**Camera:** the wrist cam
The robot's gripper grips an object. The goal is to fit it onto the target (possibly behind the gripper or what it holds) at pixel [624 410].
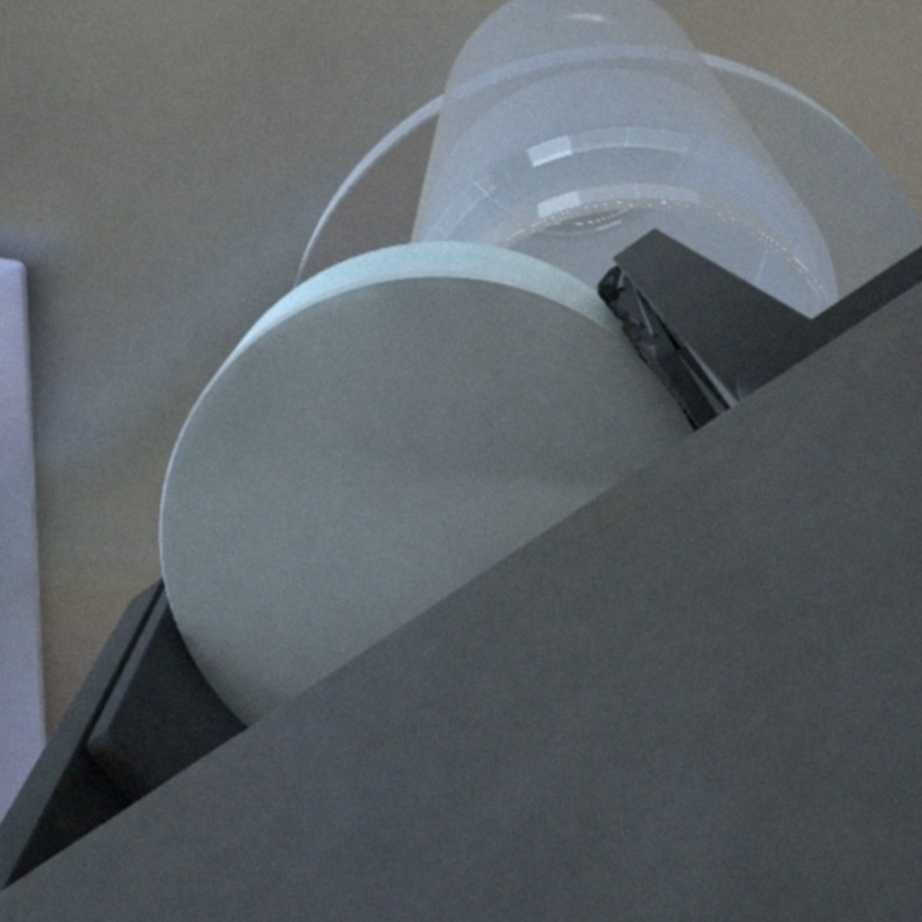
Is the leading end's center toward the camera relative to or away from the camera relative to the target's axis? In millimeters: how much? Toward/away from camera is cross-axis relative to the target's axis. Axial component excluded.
away, 2.5 mm

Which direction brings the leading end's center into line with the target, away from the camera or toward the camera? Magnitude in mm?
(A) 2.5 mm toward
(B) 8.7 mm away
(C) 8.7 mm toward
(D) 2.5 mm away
A

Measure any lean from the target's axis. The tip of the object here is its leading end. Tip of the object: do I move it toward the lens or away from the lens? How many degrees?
Toward the lens, 13°

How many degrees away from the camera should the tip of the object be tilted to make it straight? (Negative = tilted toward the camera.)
-13°

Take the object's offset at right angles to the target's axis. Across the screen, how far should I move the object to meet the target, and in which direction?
26.9 mm to the right

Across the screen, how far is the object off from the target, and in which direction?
26.9 mm to the left

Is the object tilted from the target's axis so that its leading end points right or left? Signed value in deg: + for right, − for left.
-2

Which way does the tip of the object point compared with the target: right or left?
Left
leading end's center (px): (440, 488)
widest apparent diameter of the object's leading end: 494 px
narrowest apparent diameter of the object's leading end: 468 px
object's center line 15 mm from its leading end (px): (439, 523)
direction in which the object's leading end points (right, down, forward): [0.08, -0.27, 0.96]
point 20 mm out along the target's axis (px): (639, 479)
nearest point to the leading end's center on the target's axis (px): (634, 458)
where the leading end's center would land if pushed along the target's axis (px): (442, 439)
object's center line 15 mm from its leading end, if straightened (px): (437, 547)
